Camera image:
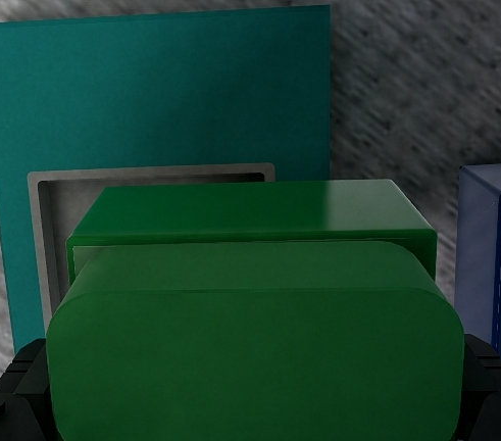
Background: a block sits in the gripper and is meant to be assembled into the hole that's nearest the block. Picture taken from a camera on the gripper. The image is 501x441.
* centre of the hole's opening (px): (156, 284)
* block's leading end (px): (249, 317)
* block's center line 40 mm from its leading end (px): (251, 410)
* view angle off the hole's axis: 22°
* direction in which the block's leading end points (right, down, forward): [0.07, -0.28, 0.96]
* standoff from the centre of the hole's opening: 44 mm
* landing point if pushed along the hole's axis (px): (246, 255)
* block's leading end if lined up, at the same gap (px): (136, 351)
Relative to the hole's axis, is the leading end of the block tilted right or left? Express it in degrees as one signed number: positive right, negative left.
0
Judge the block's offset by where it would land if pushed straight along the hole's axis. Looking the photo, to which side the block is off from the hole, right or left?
Right
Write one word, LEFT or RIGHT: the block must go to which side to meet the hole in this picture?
LEFT
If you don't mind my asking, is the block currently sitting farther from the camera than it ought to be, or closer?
closer
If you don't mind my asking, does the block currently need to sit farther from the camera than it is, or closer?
farther
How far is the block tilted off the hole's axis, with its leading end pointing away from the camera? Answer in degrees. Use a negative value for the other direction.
0
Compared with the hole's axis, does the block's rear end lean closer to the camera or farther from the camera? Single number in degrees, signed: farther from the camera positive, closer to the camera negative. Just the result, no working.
0
